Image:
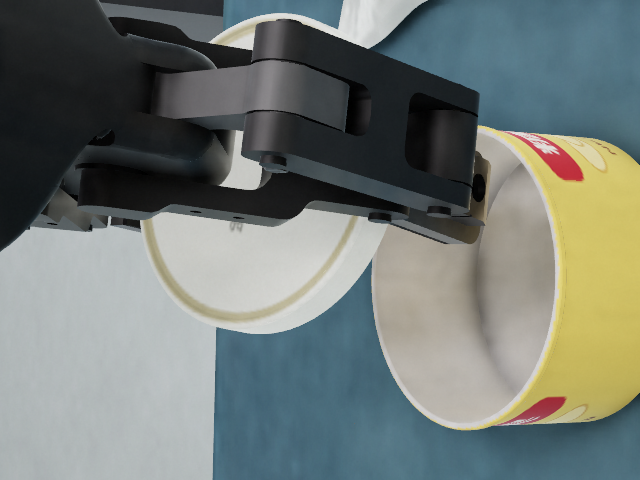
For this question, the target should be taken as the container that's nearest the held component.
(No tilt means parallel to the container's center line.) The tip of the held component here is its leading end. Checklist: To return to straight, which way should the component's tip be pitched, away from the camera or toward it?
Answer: The tip should be pitched 16° toward the camera.
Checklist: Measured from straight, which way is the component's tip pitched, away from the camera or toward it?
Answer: The tip is pitched 16° away from the camera.
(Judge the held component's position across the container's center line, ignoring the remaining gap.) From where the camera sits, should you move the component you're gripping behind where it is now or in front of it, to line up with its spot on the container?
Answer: In front
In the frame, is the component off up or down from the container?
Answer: up
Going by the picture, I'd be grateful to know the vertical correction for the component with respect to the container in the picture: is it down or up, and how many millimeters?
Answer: Down, 22 mm
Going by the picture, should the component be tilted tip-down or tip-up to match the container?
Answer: tip-up
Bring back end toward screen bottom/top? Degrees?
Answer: Toward screen bottom, 9°
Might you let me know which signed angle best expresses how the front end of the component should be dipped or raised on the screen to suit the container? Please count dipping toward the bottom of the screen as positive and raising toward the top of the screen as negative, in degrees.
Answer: -9°
